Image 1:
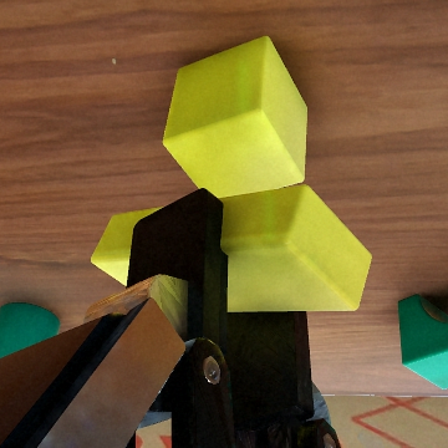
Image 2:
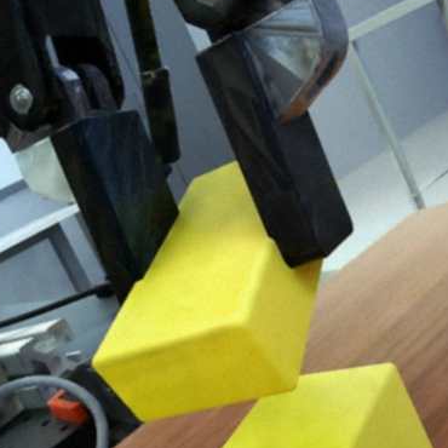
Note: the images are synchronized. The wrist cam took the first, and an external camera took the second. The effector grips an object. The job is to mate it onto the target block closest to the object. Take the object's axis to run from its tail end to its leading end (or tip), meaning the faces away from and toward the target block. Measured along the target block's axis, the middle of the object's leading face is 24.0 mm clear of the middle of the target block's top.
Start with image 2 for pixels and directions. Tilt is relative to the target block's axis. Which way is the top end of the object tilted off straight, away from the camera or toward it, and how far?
Toward the camera, 13 degrees
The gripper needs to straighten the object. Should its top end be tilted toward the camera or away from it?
away
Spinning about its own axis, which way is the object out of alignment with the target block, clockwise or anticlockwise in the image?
It's out anticlockwise.
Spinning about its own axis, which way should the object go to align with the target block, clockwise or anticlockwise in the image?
It should go clockwise.
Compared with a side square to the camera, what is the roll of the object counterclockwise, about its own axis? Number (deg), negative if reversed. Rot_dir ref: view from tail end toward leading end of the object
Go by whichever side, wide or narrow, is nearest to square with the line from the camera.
-30
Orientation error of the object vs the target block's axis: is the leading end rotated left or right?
right
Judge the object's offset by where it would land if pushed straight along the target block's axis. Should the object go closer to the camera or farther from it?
Closer
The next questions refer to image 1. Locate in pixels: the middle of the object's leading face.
(234, 232)
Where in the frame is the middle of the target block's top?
(234, 163)
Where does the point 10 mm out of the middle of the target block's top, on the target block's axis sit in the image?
(230, 192)
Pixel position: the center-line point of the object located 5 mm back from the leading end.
(228, 250)
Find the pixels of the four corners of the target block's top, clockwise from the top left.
(158, 142), (261, 110), (307, 184), (212, 208)
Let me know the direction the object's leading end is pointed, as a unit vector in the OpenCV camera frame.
[0.28, -0.84, 0.46]
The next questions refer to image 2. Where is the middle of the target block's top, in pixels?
(303, 408)
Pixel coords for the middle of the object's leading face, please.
(253, 290)
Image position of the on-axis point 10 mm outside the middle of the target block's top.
(281, 363)
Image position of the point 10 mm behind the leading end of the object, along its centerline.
(227, 249)
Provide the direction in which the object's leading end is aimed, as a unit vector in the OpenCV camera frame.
[0.52, 0.77, 0.37]
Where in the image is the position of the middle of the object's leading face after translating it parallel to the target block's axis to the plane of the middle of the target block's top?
(305, 399)
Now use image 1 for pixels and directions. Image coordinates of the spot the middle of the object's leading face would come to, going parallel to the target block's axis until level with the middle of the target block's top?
(243, 158)
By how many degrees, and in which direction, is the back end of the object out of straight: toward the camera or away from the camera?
10°, away from the camera
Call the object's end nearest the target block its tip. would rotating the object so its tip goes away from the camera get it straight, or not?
yes
